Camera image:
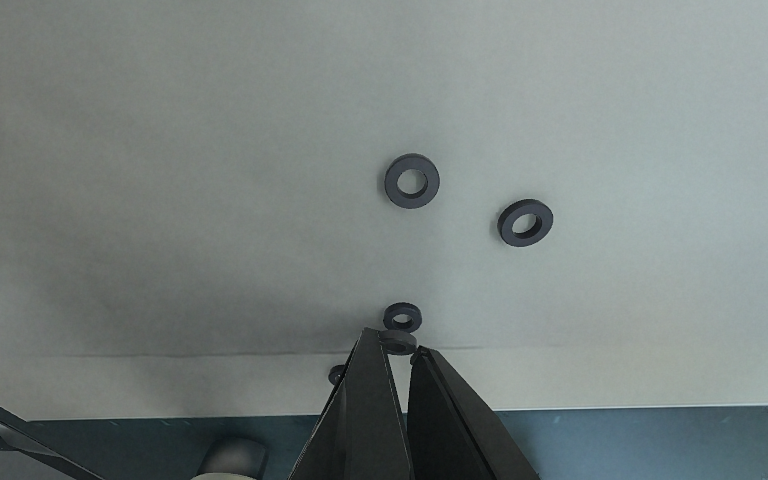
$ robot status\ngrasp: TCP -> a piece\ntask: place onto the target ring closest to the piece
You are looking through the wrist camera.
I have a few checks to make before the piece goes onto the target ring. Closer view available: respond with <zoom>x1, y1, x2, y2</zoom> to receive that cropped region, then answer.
<zoom>330, 290, 440, 400</zoom>
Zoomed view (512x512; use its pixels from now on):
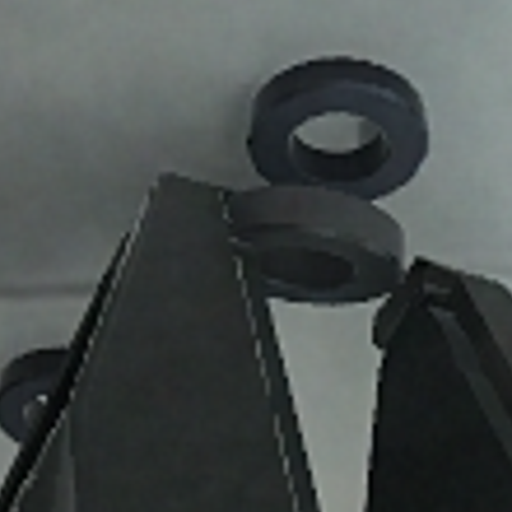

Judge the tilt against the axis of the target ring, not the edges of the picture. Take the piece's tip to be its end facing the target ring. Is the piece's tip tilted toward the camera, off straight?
Yes.

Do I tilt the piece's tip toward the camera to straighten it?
No.

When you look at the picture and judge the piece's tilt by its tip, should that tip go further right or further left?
The tip should go further left.

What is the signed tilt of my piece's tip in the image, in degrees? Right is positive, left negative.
6°
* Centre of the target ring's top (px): (338, 149)
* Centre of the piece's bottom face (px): (308, 225)
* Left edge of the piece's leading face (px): (211, 216)
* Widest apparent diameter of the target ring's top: 183 px
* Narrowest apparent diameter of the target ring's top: 124 px
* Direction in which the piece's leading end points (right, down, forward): [0.12, -0.73, 0.67]
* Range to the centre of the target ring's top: 6.6 cm
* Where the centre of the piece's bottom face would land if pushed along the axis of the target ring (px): (306, 149)
